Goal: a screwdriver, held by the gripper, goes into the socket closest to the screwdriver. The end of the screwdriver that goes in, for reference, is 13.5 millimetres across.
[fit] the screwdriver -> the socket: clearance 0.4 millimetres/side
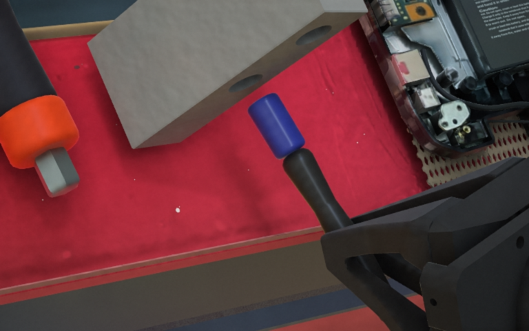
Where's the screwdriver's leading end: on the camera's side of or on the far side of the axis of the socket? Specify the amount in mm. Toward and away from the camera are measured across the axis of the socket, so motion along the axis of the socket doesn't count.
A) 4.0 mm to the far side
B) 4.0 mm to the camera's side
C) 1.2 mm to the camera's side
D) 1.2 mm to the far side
A
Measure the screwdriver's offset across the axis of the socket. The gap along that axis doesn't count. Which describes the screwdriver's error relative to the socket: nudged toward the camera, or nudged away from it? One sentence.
It's nudged away from the camera.
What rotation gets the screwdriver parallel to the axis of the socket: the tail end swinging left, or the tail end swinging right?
Left
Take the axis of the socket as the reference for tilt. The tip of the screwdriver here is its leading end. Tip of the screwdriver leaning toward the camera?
Yes
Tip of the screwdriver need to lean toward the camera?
No
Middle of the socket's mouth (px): [245, 83]
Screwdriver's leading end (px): [260, 100]
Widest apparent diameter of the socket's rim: 38 px
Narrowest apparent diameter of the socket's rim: 10 px
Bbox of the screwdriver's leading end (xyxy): [245, 90, 275, 109]
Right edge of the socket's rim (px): [262, 75]
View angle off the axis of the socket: 75.0°
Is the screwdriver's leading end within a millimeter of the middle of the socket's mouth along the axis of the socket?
No
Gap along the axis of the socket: 7.4 mm
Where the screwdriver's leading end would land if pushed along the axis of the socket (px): [252, 83]
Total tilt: 9.5°
